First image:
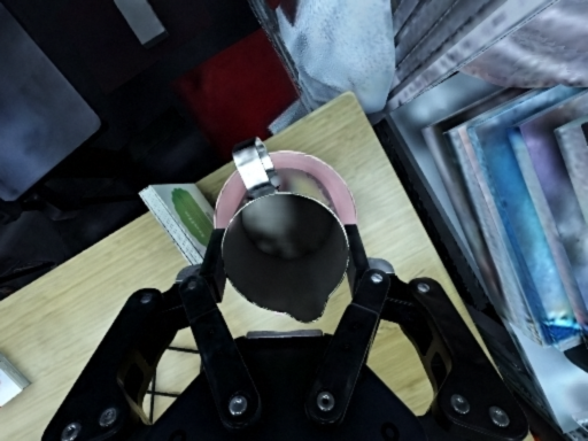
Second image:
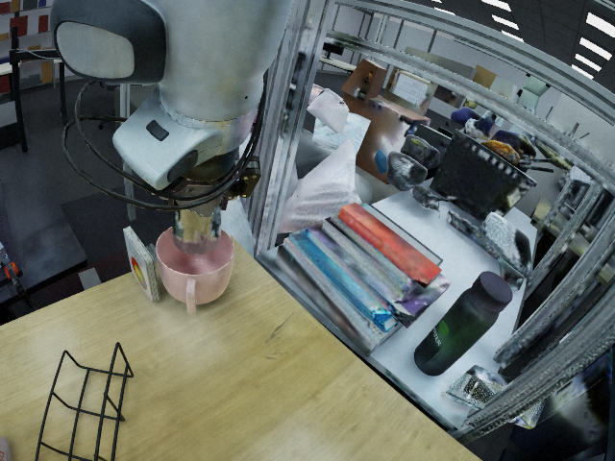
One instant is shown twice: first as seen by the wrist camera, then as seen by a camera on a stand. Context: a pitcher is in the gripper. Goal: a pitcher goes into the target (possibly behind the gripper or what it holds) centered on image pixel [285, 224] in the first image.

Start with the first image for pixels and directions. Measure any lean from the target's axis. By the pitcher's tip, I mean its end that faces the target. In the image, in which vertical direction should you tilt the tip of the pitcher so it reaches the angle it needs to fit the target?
Down

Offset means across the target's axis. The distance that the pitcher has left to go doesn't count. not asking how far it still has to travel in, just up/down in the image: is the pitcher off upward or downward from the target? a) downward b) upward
b

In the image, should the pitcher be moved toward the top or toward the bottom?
Bottom

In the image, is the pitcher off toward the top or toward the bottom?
Top

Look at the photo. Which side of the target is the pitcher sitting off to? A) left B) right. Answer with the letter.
B
